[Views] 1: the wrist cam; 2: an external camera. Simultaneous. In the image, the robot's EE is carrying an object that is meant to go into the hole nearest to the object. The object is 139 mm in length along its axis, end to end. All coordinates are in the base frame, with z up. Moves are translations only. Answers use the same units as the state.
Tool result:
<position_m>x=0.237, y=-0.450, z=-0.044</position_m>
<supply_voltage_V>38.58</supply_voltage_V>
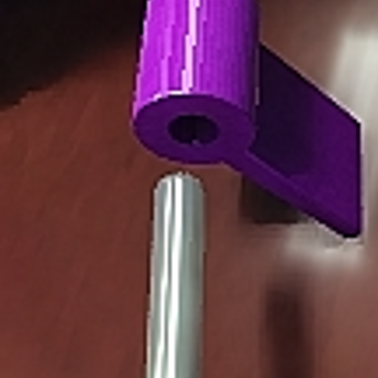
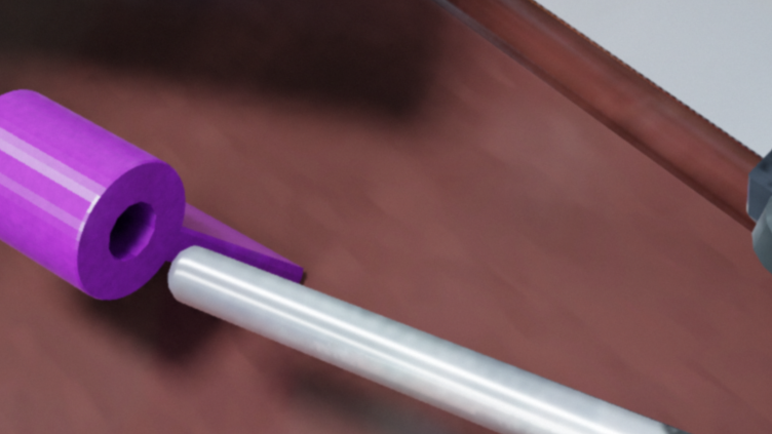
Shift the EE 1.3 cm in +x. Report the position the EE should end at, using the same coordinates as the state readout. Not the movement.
x=0.250, y=-0.450, z=-0.044
